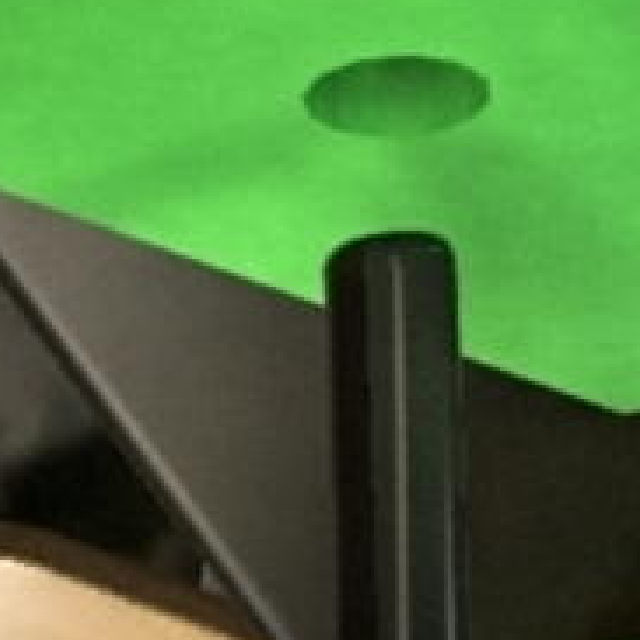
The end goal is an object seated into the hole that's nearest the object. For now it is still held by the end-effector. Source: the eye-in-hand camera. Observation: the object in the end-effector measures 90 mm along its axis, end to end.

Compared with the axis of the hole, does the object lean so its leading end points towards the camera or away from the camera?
towards
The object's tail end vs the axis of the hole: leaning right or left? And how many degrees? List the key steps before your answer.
Leading end at (390, 237)
20 mm back along its center line: (400, 513)
If it were straight, that would be at (400, 509)
The difference has a component of 0.4 px right
At about 14.04 px/mm, that's 0.4 / 14.04 = 0.0 mm
Its tail end leans asin(0.0 / 20) = 0° that way
So: 0°
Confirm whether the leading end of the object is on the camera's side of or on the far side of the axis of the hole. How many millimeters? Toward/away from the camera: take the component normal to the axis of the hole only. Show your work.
Leading end at (390, 237), hole at (396, 99)
Gap along the axis ≈ 9.2 mm
Pushed straight in, it lands at (386, 116)
Its miss has a component of 17.3 px away from the camera
Scale that way ≈ 5.91 px/mm
Offset = 17.3 / 5.91 = 2.9 mm
So: far side, 2.9 mm
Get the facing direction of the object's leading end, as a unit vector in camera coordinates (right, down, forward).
[-0.04, -1.00, -0.01]
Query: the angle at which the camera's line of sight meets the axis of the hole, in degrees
65°
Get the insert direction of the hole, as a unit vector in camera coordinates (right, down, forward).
[-0.03, -0.99, 0.15]
